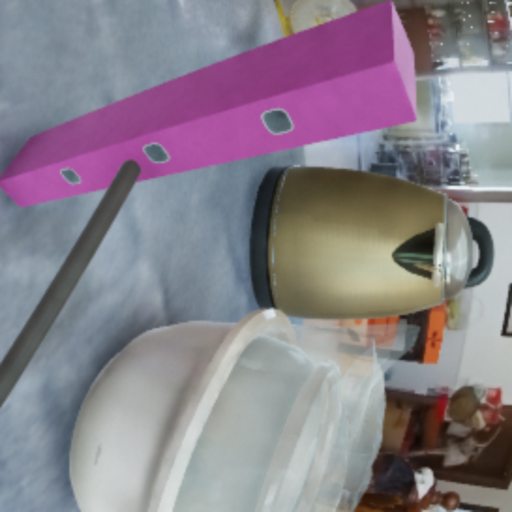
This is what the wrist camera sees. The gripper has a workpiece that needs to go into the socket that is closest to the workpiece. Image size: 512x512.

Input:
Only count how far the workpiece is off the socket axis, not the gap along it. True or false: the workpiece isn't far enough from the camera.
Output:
True
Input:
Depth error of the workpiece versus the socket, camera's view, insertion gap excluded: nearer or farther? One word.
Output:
nearer
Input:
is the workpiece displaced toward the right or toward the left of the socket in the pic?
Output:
toward the left
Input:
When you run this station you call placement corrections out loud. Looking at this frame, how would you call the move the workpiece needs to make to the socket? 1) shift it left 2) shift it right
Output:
2
